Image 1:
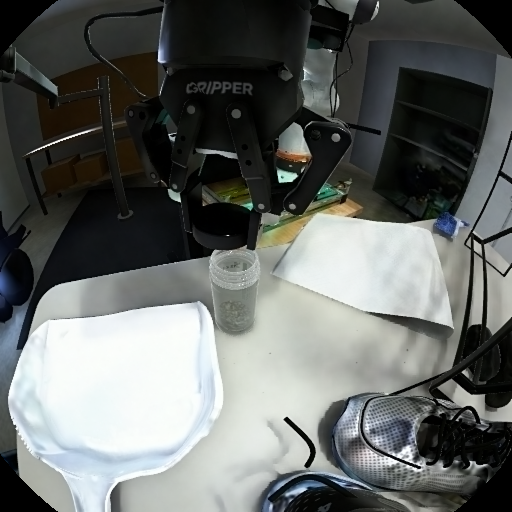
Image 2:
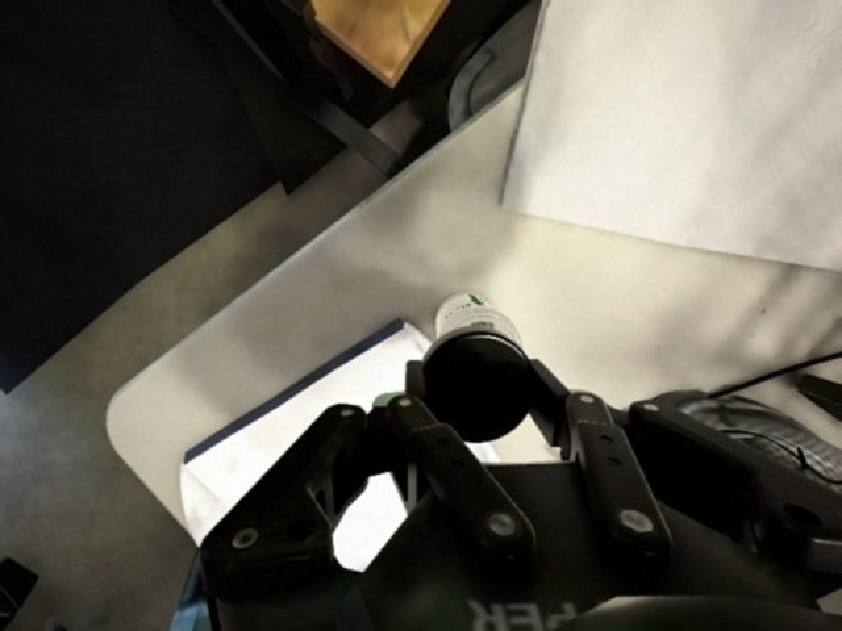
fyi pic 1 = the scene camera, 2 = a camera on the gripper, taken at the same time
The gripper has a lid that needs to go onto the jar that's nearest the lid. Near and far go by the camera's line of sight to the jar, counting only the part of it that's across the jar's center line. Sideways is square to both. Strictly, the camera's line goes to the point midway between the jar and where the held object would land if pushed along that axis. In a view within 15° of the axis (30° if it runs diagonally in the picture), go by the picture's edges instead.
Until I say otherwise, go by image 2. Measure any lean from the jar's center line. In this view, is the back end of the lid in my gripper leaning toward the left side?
No

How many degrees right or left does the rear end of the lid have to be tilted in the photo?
2° left.

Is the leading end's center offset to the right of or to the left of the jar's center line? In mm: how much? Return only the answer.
Left, 8.9 mm

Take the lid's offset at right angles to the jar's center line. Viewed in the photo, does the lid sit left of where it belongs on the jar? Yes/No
Yes
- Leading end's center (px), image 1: (223, 230)
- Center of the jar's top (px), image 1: (234, 256)
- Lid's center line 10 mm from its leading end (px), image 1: (224, 220)
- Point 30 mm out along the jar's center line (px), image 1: (234, 228)
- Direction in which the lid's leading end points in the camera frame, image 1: [-0.11, 0.75, 0.66]
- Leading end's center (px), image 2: (472, 379)
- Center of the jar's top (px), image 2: (482, 355)
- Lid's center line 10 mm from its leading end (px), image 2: (476, 386)
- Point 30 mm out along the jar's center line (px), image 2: (492, 373)
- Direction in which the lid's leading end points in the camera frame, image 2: [-0.02, -0.16, 0.99]
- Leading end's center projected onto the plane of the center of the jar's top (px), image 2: (467, 361)
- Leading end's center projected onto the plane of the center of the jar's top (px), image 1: (224, 256)
